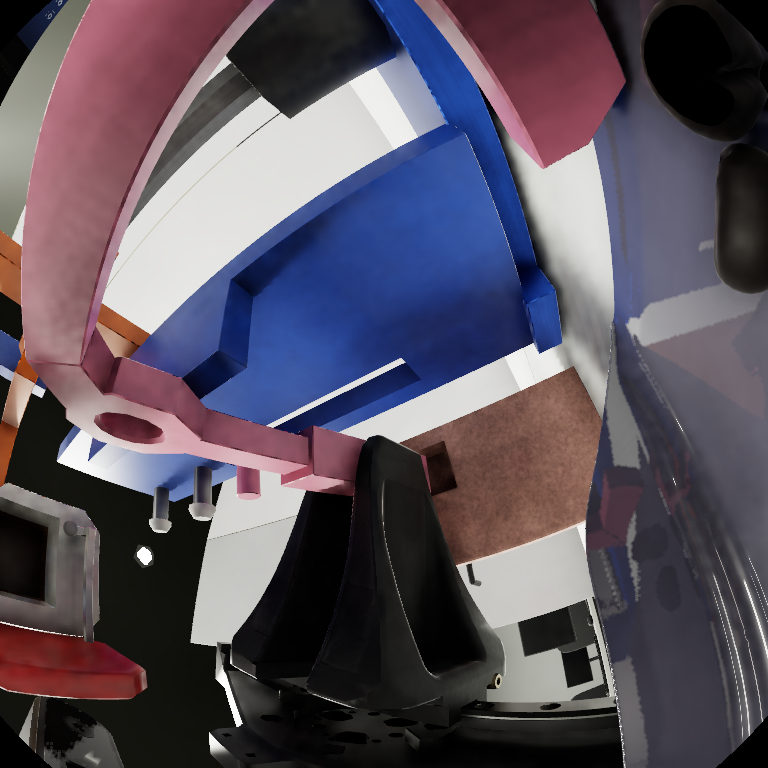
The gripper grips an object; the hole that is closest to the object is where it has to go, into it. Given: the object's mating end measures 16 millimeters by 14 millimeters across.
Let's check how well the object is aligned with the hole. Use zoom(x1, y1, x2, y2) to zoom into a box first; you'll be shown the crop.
zoom(260, 350, 490, 580)
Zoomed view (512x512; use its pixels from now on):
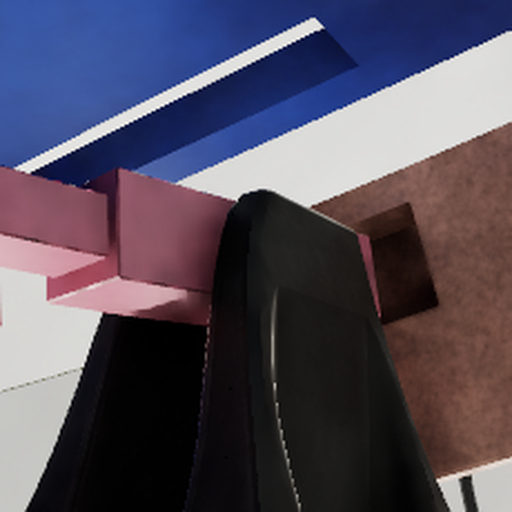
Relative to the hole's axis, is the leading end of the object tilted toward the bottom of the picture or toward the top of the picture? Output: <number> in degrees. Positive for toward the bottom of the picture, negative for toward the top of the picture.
-10
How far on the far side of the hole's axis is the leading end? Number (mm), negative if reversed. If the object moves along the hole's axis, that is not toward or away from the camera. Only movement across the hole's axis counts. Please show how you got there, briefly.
Leading end at (337, 287), hole at (367, 273)
Gap along the axis ≈ 4.8 mm
Pushed straight in, it lands at (348, 292)
Its miss has a component of 8.2 px further from the camera
Scale that way ≈ 5.14 px/mm
Offset = 8.2 / 5.14 = 1.6 mm
Answer: 1.6
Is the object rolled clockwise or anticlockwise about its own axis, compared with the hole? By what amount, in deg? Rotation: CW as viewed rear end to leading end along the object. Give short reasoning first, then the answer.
Across its leading end, its midline runs from (332, 248) to (342, 327)
Matched to the hole, that would run from (328, 250) to (346, 326)
So it's rolled about 7° clockwise
Answer: 7° clockwise
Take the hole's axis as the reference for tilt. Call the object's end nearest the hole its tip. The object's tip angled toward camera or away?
toward
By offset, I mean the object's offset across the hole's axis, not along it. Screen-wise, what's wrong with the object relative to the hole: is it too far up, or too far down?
It's too far down on the screen.
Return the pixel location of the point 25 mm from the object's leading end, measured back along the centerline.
(232, 268)
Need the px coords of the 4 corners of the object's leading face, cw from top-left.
(297, 260), (369, 235), (381, 316), (306, 336)
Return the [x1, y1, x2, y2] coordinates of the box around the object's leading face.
[297, 235, 381, 336]
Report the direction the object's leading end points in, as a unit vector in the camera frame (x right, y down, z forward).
[0.67, 0.30, 0.68]
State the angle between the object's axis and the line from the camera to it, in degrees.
38
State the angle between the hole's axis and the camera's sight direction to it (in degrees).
26
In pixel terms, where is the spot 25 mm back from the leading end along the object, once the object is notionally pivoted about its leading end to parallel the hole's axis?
(264, 254)
